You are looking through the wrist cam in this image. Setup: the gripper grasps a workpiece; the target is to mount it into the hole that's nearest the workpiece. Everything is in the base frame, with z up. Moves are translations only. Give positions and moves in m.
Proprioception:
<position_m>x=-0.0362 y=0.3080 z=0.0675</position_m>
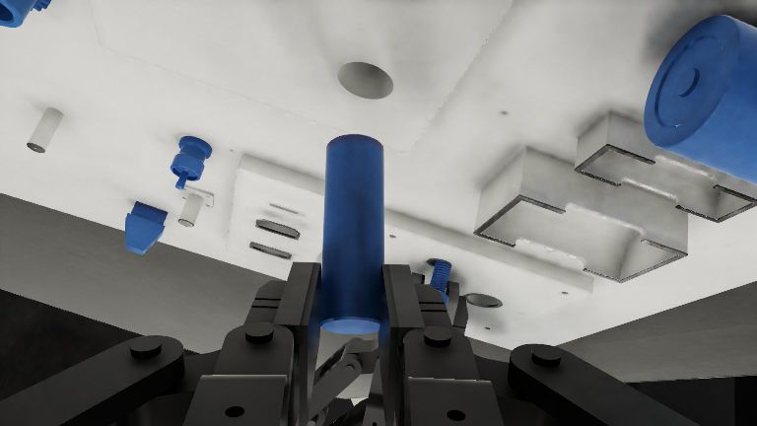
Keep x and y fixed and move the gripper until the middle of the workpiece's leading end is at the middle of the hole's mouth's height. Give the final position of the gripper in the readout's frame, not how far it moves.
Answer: x=-0.0362 y=0.3080 z=0.0449
